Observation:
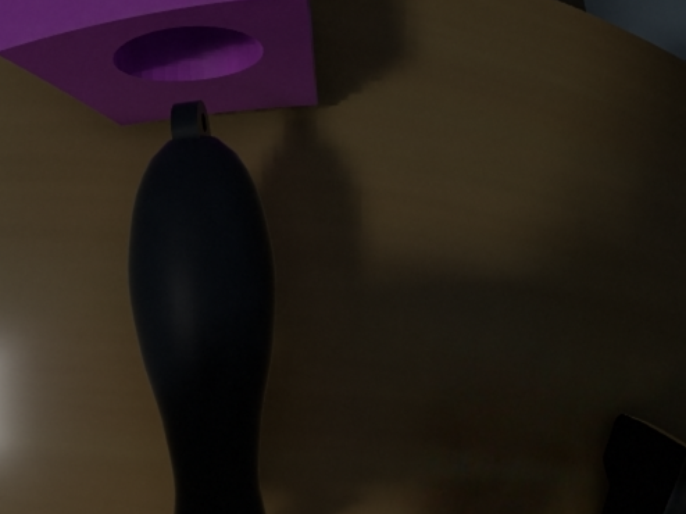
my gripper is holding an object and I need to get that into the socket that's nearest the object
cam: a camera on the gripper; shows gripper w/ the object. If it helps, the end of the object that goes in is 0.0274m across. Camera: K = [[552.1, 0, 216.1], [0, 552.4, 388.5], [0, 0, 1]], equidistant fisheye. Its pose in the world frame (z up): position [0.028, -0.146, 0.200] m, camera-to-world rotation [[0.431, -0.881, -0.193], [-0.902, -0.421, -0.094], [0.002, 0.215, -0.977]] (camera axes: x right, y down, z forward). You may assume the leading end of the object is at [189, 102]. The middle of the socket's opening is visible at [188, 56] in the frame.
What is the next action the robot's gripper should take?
It's lined up and straight, so slide it straight in.
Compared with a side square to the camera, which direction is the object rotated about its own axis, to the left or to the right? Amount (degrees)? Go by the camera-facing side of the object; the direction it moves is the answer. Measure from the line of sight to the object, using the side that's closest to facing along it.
12.7° left
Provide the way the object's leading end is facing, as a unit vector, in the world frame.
[0.87, 0.49, 0.01]
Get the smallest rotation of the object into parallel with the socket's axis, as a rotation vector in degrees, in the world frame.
[0, 1, 0]
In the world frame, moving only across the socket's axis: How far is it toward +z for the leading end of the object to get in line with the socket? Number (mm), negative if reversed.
-0.3
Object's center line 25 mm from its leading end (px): [198, 227]
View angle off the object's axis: 73.3°
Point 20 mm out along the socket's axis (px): [193, 151]
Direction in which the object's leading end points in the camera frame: [-0.07, -0.97, -0.23]
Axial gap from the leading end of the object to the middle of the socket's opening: 10.0 mm
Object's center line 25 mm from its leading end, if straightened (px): [197, 227]
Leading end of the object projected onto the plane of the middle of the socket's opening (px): [187, 56]
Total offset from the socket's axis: 0.4 mm
